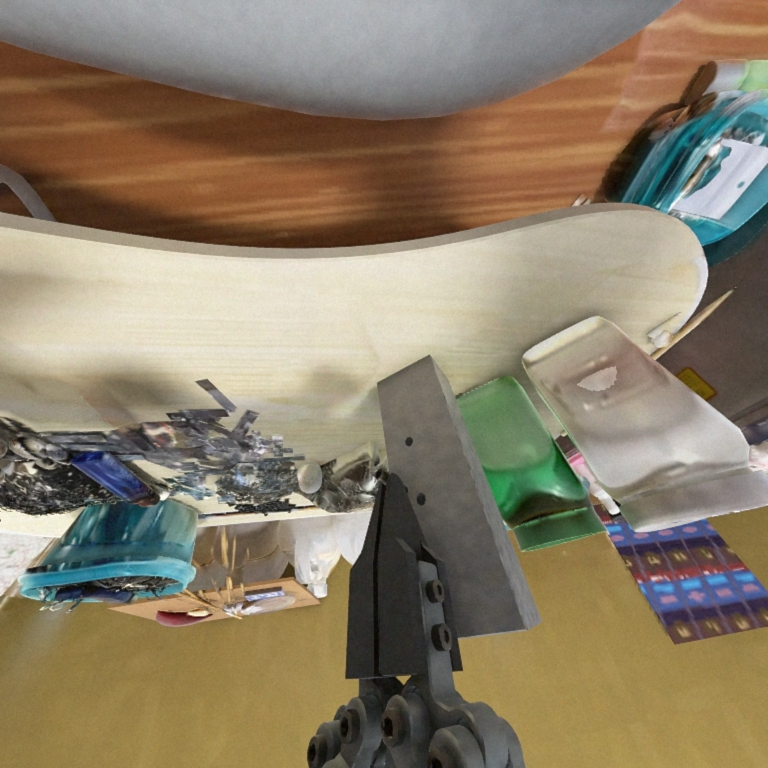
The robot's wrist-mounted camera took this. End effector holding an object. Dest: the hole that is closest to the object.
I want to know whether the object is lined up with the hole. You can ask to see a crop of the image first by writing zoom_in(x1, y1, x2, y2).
zoom_in(340, 440, 440, 540)
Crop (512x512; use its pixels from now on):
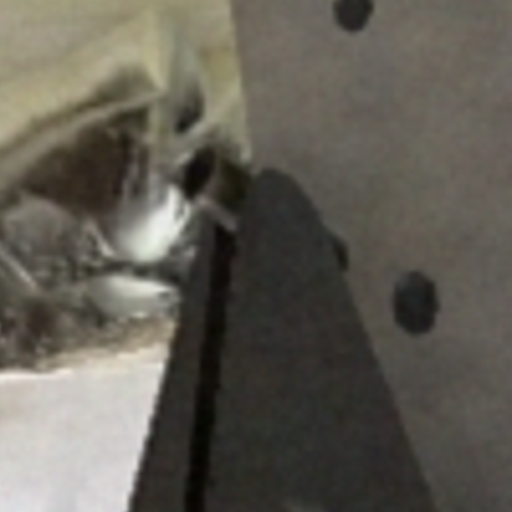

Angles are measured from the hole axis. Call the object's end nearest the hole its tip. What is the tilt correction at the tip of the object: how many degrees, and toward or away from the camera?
19° away from the camera

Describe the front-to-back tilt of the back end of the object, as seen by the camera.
Leaning away from the camera

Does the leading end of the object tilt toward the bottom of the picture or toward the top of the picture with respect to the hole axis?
Down

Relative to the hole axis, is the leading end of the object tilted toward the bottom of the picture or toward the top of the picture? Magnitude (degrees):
Down, 6°

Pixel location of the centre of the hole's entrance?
(414, 303)

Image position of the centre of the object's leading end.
(331, 261)

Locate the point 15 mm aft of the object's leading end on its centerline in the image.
(209, 180)

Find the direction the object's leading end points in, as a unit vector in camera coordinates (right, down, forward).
[0.71, 0.60, 0.37]

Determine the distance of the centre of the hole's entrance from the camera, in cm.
14.4 cm

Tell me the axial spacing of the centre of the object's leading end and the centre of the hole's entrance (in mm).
16.6 mm

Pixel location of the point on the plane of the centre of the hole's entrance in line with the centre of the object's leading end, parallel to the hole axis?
(416, 303)

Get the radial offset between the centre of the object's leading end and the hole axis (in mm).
0.1 mm
